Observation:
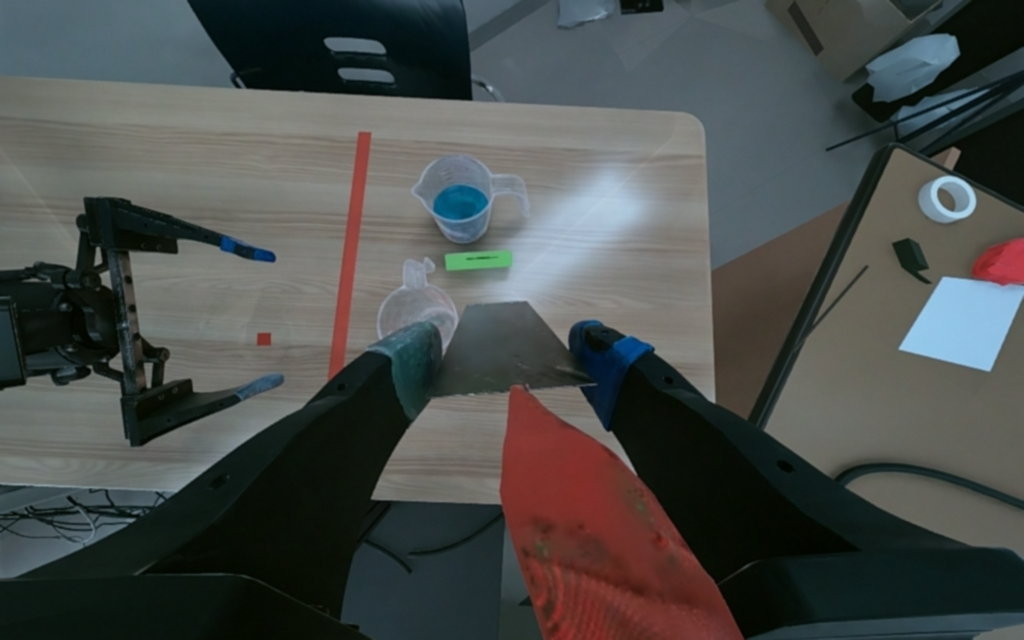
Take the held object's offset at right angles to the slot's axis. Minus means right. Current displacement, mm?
-5.7 mm
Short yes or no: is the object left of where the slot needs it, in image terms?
No
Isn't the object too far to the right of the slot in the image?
Yes
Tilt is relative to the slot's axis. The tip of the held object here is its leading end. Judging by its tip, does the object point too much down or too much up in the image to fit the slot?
down
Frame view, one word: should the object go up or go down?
up
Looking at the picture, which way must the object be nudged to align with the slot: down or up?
Up
